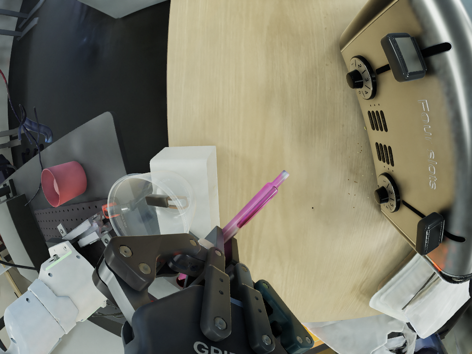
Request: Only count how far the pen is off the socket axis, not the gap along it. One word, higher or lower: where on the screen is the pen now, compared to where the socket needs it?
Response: higher
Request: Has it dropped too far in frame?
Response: No
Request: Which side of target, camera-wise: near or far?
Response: Near.
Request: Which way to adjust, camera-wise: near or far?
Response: Far.
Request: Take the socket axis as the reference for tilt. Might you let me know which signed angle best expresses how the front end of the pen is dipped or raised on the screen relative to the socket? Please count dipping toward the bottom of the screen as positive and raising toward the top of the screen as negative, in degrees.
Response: +2°
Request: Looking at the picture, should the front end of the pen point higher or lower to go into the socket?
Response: higher
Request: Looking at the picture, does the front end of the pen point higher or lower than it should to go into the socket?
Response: lower
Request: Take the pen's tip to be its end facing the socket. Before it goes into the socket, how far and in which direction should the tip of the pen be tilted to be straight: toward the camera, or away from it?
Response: 5° away from the camera
